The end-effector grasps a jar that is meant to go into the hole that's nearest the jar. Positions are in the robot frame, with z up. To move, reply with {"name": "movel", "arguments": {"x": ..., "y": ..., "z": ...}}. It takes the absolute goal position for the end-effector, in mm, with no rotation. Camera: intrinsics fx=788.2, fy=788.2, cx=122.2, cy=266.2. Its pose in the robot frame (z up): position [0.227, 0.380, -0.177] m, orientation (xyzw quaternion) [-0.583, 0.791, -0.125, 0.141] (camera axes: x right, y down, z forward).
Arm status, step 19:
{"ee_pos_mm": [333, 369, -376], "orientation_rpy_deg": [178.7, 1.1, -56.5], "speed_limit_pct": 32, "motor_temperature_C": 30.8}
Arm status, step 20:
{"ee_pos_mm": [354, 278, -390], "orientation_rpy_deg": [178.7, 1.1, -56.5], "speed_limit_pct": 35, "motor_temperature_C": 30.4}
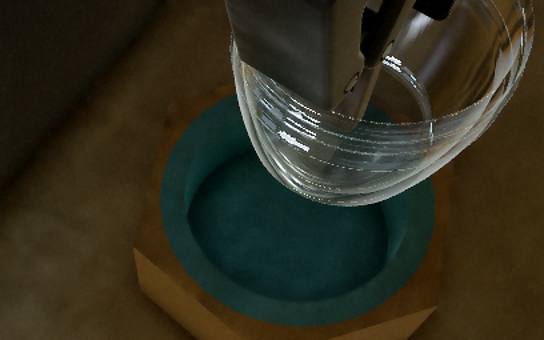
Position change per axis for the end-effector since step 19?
[21, -91, -14]

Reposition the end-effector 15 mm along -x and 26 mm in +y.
{"name": "movel", "arguments": {"x": 339, "y": 304, "z": -390}}
